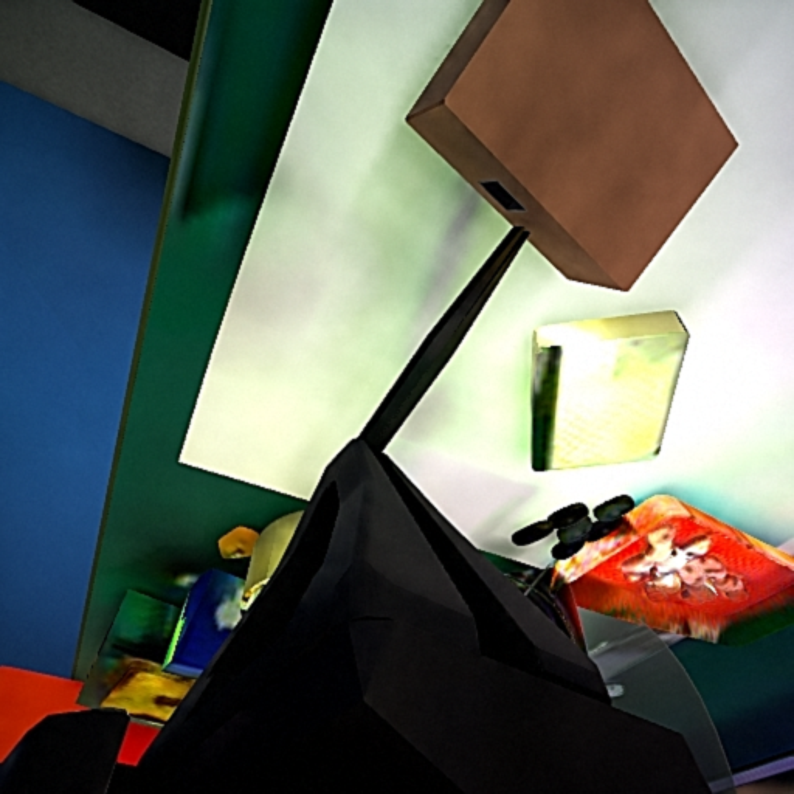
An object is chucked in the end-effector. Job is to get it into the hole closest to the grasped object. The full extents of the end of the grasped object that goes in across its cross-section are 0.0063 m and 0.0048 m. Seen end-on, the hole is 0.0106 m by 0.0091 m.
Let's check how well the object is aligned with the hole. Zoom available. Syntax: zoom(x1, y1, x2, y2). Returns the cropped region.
zoom(440, 160, 620, 340)
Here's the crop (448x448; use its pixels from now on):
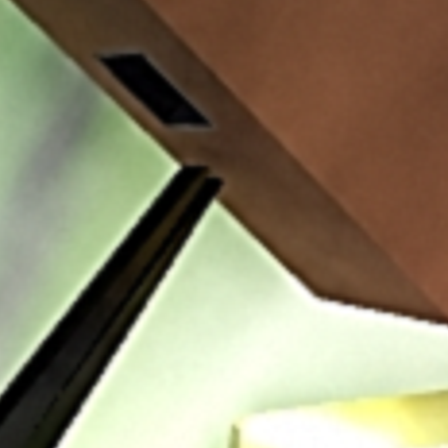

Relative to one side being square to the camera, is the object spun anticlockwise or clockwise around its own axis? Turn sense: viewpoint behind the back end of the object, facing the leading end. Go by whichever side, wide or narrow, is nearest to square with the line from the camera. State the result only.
clockwise

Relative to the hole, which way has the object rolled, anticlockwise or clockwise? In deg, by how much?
Unclear from this view: somewhere between 9° clockwise and 22° anticlockwise. A closer look or another angle would help.

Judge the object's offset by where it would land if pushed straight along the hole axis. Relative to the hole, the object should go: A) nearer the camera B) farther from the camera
A

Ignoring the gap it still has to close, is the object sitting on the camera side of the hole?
No
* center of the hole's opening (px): [154, 91]
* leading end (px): [203, 172]
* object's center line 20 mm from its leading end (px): [91, 331]
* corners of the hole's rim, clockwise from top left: [97, 57], [141, 53], [212, 125], [165, 125]
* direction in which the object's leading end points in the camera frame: [0.57, -0.81, -0.12]
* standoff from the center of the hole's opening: 1.6 mm
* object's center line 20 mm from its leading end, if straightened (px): [90, 330]
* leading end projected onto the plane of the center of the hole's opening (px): [213, 159]
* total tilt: 1°
